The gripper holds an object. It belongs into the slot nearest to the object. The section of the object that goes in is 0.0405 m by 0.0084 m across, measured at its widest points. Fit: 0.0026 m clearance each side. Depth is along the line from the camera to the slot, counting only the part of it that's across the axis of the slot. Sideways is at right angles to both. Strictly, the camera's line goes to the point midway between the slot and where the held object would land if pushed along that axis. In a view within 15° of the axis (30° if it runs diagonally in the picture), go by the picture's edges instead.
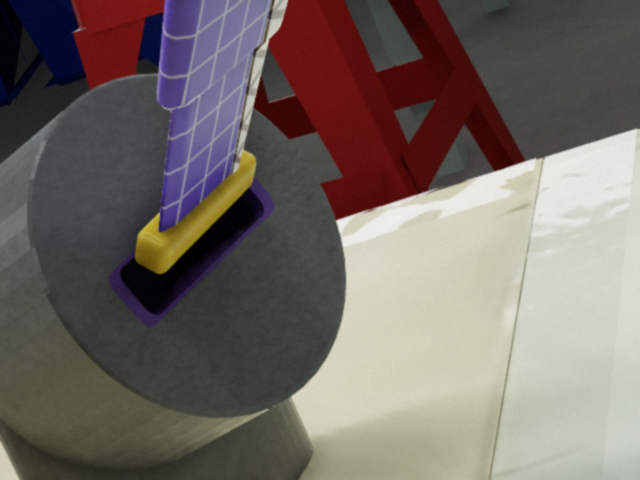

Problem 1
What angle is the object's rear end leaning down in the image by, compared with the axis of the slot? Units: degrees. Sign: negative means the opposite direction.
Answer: -31

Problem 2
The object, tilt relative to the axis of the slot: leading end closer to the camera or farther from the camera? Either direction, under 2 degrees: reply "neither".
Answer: neither

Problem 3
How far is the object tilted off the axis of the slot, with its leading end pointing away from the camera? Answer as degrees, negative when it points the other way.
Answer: 1

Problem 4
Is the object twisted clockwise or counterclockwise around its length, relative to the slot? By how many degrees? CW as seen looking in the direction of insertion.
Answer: 2 degrees counterclockwise

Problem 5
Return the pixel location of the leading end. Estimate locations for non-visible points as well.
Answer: (194, 223)

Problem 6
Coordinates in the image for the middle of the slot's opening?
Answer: (194, 241)

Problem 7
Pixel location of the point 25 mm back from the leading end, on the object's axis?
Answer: (207, 144)

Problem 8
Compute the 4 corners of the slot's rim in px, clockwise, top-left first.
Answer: (115, 273), (231, 166), (268, 210), (154, 319)

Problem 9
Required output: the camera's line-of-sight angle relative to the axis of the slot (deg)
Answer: 37

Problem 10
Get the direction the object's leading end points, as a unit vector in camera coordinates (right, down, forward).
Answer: [-0.16, 0.71, 0.69]

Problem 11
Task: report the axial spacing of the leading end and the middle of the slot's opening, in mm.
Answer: 3

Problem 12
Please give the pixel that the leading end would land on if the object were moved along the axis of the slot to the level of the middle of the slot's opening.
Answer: (188, 227)
